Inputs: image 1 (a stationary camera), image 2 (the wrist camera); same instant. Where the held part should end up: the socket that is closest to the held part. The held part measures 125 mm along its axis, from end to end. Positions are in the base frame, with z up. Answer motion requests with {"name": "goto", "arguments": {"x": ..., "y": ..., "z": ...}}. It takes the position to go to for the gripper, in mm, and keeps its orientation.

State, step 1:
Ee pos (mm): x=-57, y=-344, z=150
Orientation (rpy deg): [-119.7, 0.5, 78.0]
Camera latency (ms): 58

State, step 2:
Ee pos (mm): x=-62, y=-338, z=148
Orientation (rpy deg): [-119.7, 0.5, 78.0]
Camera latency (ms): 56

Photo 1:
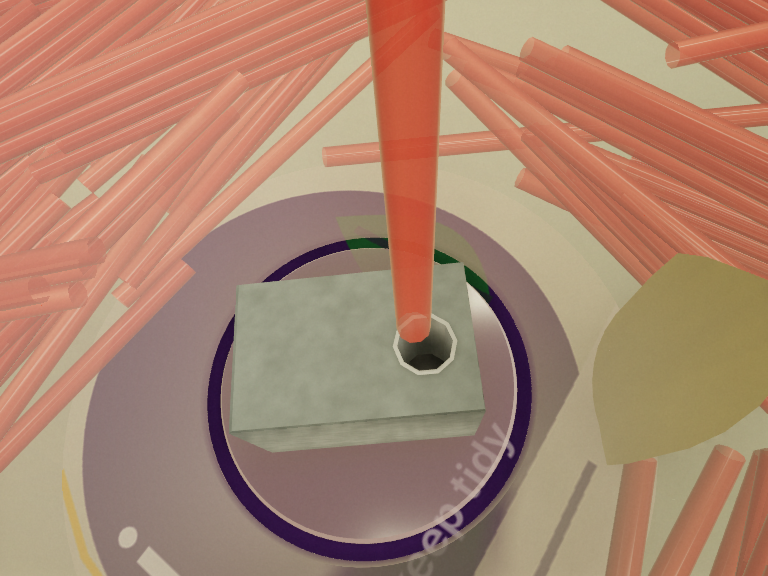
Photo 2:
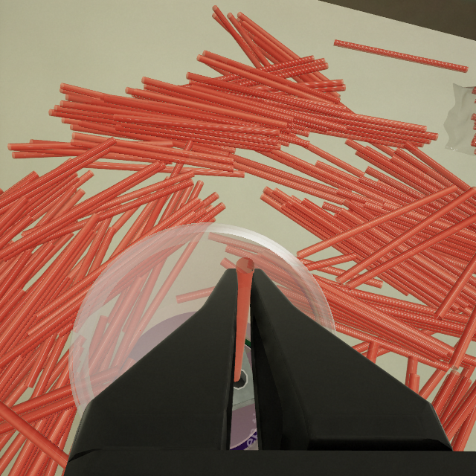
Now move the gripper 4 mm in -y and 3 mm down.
{"name": "goto", "arguments": {"x": -62, "y": -342, "z": 145}}
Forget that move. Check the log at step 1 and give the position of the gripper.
x=-57, y=-344, z=150
